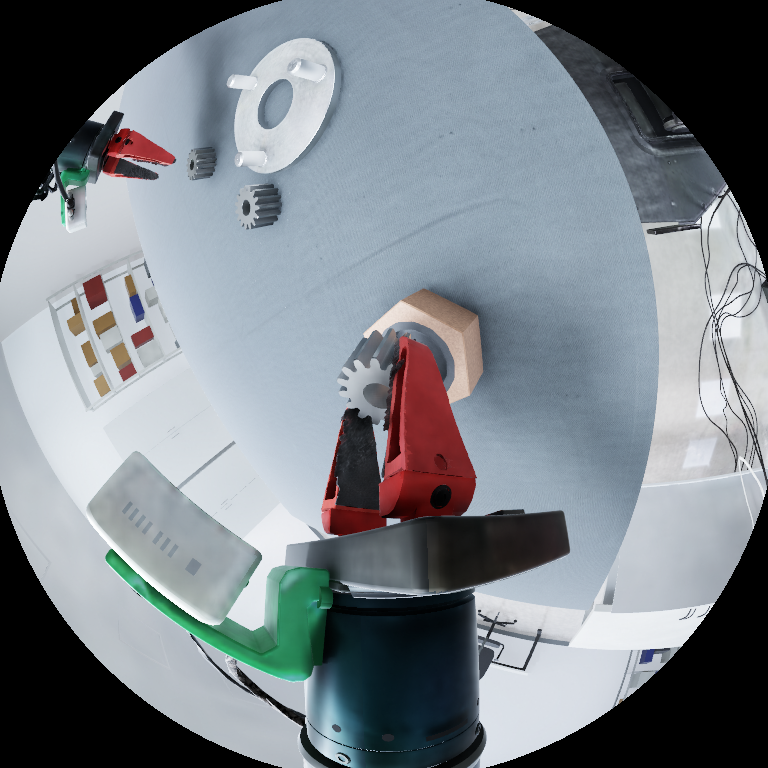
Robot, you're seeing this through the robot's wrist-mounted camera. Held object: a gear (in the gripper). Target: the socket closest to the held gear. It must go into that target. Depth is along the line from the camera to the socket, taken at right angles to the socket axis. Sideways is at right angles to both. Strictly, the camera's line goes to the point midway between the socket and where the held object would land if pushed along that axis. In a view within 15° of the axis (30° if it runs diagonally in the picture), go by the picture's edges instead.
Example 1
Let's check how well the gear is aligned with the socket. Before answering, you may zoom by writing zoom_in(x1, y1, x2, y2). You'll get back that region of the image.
zoom_in(340, 250, 520, 430)
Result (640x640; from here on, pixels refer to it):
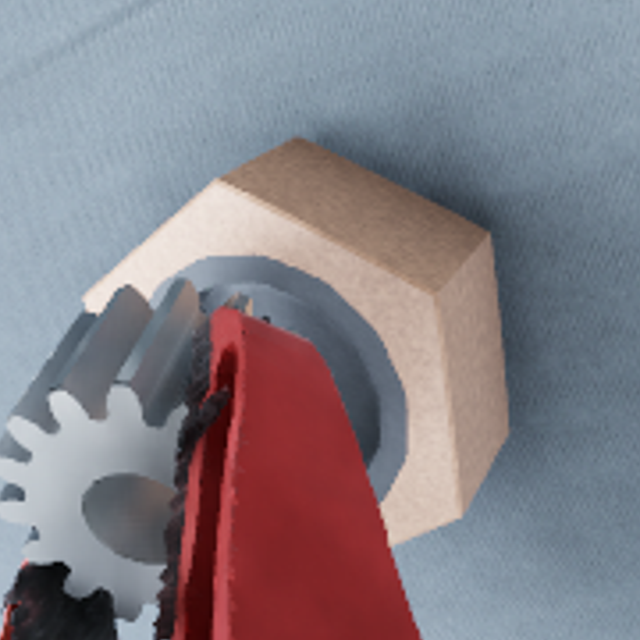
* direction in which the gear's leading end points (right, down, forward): [0.29, -0.63, 0.72]
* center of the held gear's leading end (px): [193, 404]
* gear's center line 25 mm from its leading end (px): [140, 517]

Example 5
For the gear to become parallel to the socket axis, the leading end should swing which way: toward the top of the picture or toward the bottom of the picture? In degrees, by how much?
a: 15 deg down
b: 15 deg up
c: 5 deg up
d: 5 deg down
a

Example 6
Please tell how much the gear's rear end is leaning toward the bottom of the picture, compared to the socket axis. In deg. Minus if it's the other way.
15
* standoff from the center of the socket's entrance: 26.8 mm

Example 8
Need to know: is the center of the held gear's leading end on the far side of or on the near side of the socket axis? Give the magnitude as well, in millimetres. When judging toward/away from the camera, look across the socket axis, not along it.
near side, 12.3 mm
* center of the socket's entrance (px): [262, 401]
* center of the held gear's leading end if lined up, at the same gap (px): [183, 478]
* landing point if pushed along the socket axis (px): [275, 332]

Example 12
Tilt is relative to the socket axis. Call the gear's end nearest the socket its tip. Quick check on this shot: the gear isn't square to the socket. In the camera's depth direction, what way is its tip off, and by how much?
Away from the camera, 5°

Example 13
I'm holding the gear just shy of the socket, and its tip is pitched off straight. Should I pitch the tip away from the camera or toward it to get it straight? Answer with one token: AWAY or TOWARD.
TOWARD
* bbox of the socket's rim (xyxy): [156, 283, 380, 508]
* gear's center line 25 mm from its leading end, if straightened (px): [93, 492]
